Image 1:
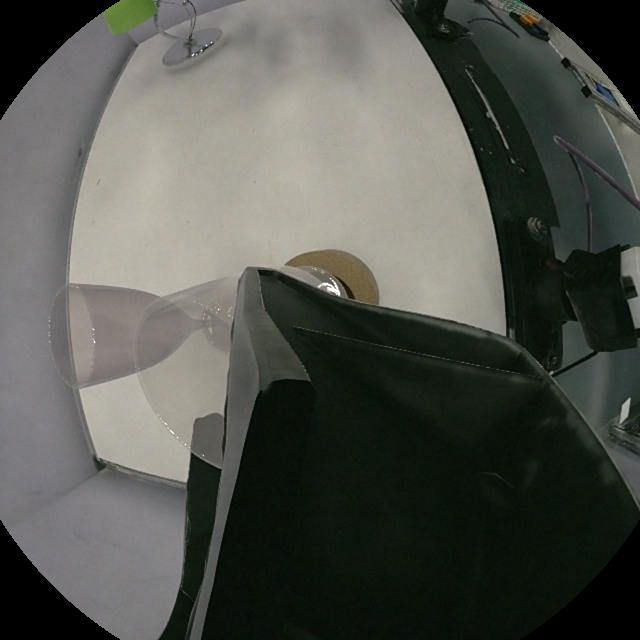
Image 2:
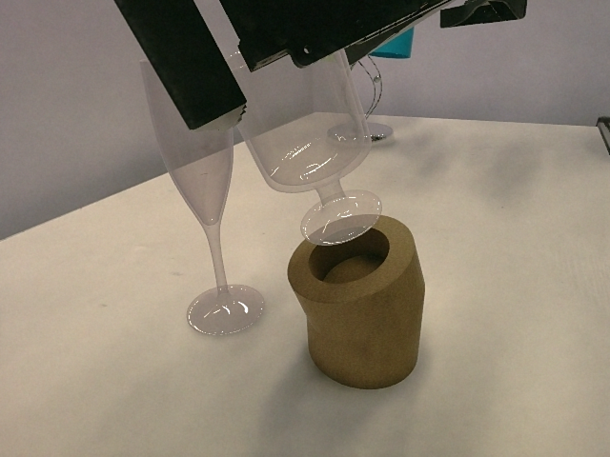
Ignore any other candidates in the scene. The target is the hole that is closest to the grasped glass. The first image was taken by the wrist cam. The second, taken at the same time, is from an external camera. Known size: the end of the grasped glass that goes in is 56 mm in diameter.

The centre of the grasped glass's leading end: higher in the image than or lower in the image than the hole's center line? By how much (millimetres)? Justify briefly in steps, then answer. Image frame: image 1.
Leading end at (309, 306), hole at (320, 308)
Gap along the axis ≈ 23.8 mm
Pushed straight in, it lands at (318, 298)
Its miss has a component of 9.6 px up in the image
Scale that way ≈ 1.26 px/mm
Offset = 9.6 / 1.26 = 7.6 mm
=> higher, 7.6 mm

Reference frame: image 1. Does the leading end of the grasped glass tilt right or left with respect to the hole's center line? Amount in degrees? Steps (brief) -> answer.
Leading end at (309, 306)
50 mm back along its center line: (279, 331)
If it were straight, that would be at (281, 330)
The difference has a component of 1.8 px left
At about 1.81 px/mm, that's 1.8 / 1.81 = 1.0 mm
Its rear end leans asin(1.0 / 50) = 1° that way, so its leading end points right
=> right, 1°
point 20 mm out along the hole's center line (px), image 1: (312, 315)
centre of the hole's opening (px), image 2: (347, 253)
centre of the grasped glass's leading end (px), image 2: (341, 218)
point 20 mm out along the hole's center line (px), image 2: (339, 230)
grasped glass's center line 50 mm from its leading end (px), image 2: (314, 153)
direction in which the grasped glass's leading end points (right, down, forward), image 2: [0.36, 0.77, 0.53]
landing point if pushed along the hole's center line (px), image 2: (351, 245)
